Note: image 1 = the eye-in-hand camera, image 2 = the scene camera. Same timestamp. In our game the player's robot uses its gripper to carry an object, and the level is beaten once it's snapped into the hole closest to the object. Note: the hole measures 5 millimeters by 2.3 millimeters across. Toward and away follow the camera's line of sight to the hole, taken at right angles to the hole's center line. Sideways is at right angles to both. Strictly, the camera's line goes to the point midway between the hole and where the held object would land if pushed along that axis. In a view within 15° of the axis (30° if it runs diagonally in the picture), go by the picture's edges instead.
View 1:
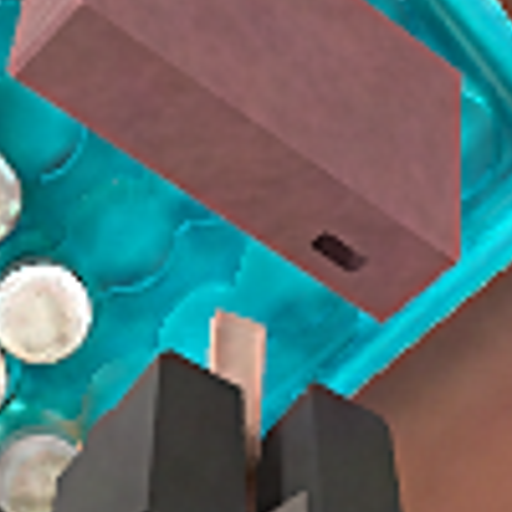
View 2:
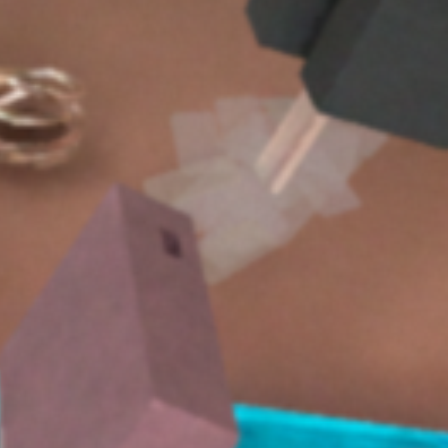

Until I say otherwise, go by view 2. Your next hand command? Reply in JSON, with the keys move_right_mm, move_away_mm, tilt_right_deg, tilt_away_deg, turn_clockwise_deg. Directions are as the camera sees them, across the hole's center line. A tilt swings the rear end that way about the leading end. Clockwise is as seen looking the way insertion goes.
{"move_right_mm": -4.3, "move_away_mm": 8.2, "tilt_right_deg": 2, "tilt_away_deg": 1, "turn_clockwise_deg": 16}

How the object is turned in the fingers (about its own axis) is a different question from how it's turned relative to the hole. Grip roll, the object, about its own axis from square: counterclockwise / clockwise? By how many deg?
Can't tell exactly from this view: probably between 7° counterclockwise and 37° counterclockwise. I'd look again from closer, or from another side.
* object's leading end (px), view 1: (238, 322)
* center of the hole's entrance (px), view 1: (339, 253)
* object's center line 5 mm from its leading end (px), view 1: (235, 364)
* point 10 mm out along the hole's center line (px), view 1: (333, 332)
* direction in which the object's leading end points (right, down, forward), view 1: [0.04, -0.72, 0.70]
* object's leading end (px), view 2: (265, 181)
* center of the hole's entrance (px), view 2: (171, 243)
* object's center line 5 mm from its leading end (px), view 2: (291, 142)
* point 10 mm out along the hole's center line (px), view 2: (221, 172)
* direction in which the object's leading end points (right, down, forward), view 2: [-0.45, 0.71, 0.54]
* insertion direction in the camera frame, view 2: [-0.49, 0.69, 0.53]
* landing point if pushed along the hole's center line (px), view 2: (185, 293)
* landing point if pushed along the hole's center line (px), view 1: (251, 200)

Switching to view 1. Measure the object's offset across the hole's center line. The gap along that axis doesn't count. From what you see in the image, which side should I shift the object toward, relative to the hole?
The right

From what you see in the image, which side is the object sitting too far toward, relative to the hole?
The left
